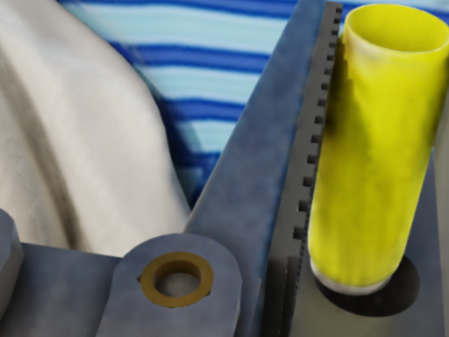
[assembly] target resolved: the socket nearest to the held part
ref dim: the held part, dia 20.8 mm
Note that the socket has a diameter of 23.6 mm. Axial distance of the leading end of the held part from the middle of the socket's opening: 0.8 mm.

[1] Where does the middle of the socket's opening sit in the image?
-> (366, 274)
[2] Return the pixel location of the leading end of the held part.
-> (351, 262)
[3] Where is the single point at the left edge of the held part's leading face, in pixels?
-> (311, 253)
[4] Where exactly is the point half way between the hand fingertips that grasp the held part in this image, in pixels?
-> (388, 63)
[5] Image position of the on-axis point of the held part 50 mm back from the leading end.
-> (391, 65)
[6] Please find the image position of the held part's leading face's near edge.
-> (344, 294)
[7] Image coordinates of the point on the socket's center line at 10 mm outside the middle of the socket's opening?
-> (374, 240)
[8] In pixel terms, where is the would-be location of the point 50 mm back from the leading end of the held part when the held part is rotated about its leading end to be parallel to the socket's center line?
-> (393, 56)
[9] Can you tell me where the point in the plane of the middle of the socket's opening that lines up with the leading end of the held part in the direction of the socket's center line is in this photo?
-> (350, 265)
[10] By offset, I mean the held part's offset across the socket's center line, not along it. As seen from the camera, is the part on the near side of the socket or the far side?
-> far
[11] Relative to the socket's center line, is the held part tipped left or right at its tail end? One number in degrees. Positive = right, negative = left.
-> 0
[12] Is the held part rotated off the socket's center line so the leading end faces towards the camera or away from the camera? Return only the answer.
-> Away
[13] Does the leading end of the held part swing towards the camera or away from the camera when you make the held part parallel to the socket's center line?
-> Towards
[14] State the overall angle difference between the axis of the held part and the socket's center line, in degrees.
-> 4°
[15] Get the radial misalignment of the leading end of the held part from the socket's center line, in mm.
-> 4.2 mm
